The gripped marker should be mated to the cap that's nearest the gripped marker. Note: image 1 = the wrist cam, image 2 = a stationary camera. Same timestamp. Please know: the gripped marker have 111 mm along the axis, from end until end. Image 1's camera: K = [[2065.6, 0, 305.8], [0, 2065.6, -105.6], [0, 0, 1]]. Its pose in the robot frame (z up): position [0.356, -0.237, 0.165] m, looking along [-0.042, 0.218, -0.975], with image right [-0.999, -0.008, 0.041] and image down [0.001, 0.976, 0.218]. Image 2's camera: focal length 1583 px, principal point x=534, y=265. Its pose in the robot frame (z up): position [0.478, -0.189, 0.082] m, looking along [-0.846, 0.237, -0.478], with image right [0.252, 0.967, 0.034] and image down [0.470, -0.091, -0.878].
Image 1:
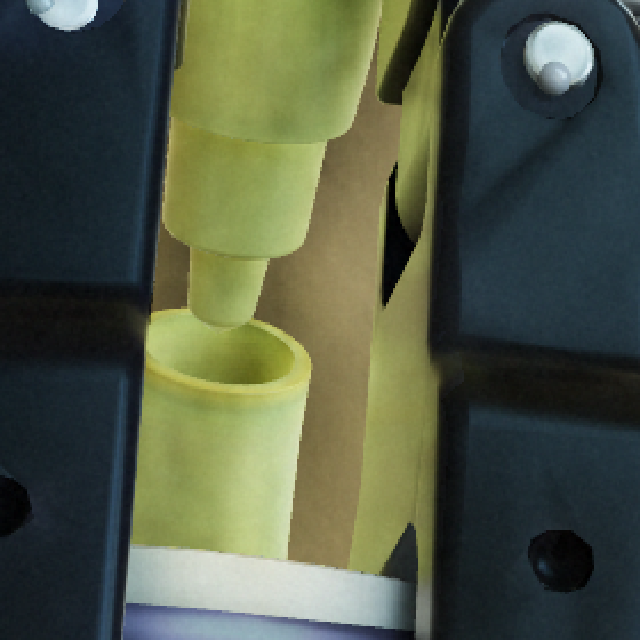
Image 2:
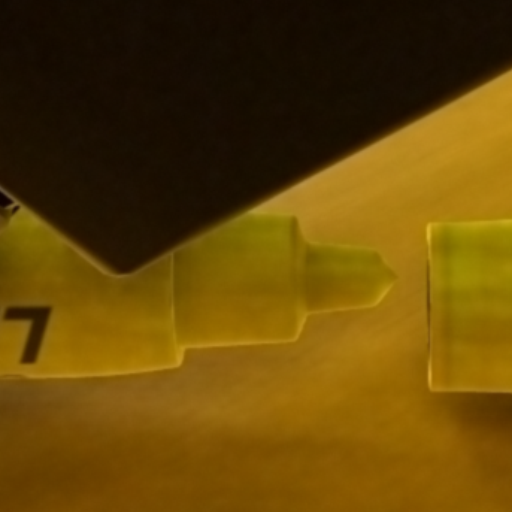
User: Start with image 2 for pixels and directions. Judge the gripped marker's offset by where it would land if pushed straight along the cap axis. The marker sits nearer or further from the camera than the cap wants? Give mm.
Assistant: Nearer, 2 mm.
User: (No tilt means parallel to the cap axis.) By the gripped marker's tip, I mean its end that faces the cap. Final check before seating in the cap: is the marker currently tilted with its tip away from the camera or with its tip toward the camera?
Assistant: It is tilted with its tip 2° away from the camera.
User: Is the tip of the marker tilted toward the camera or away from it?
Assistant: away
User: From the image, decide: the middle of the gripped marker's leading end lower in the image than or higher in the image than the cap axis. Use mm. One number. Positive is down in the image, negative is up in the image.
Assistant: -3
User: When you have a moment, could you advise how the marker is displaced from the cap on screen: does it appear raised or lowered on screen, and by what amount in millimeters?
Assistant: Raised, 3 mm
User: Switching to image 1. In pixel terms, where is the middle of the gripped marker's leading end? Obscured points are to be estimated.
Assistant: x=216, y=334
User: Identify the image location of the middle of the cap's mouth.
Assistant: x=219, y=348
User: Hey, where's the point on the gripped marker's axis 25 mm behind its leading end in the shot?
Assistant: x=264, y=35
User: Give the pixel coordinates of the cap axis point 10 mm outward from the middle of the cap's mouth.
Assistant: x=240, y=234
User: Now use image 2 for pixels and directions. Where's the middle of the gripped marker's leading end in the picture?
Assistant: x=398, y=277
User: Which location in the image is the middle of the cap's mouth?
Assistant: x=428, y=307
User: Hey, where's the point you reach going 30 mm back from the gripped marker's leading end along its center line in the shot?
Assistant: x=52, y=278
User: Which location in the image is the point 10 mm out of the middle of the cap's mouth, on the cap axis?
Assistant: x=318, y=308
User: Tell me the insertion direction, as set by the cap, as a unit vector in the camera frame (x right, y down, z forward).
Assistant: [1.00, -0.01, 0.09]
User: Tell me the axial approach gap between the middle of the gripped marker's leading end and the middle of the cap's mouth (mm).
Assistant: 3 mm
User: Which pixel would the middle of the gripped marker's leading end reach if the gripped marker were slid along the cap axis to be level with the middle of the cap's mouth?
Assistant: x=429, y=276
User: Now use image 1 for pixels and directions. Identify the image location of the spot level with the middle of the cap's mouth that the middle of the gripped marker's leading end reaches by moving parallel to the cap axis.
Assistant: x=210, y=366
